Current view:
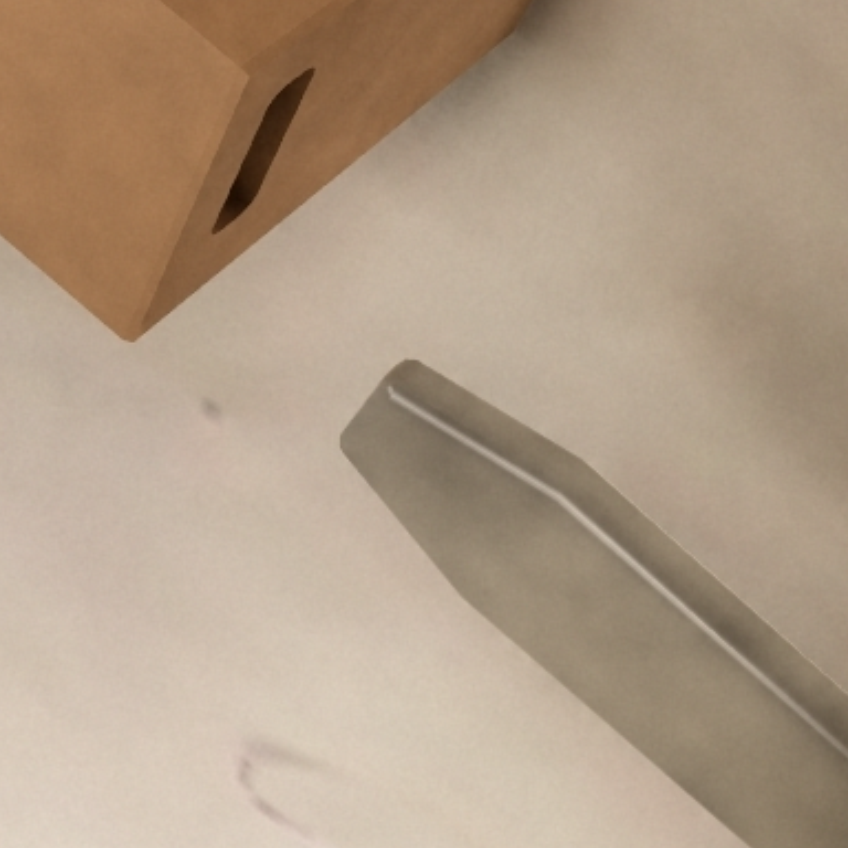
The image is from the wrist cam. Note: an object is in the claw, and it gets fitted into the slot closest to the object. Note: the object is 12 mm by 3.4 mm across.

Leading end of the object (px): [368, 397]
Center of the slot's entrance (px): [261, 153]
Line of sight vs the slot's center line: 76°
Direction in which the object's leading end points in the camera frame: [-0.75, -0.66, 0.00]
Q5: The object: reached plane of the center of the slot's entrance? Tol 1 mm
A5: No
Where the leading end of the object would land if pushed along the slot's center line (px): [175, 233]
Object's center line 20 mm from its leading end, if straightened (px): [658, 643]
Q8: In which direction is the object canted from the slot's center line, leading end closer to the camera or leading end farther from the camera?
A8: Closer
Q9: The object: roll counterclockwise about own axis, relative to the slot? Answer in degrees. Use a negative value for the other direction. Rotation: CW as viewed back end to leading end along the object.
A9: -4
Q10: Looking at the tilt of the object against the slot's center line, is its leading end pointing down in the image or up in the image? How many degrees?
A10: 1° up
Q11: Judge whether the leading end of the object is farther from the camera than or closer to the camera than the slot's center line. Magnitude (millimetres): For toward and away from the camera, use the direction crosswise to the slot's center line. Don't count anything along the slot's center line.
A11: 3.1 mm closer
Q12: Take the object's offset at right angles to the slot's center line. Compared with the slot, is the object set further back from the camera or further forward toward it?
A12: Further forward
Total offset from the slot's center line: 7.0 mm
